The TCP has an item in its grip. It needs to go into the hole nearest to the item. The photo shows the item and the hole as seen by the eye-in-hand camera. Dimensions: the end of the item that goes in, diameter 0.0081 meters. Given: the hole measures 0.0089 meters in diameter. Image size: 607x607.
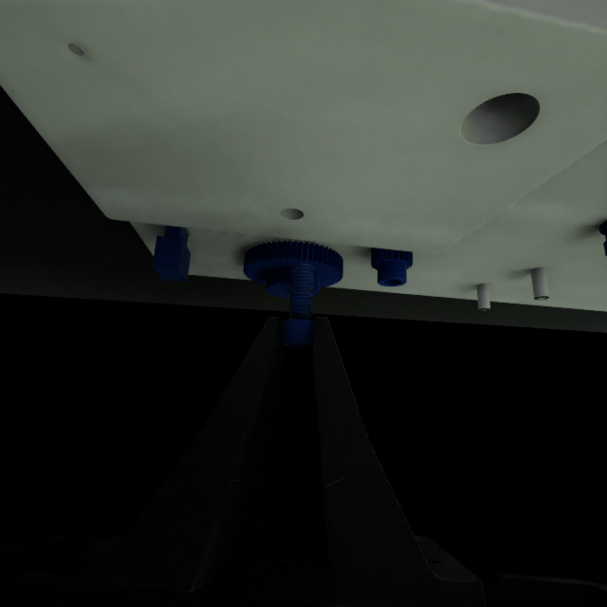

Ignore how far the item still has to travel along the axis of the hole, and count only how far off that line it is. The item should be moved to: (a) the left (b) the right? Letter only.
a
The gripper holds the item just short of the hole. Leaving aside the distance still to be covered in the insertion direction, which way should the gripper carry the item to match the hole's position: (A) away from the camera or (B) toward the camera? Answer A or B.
A
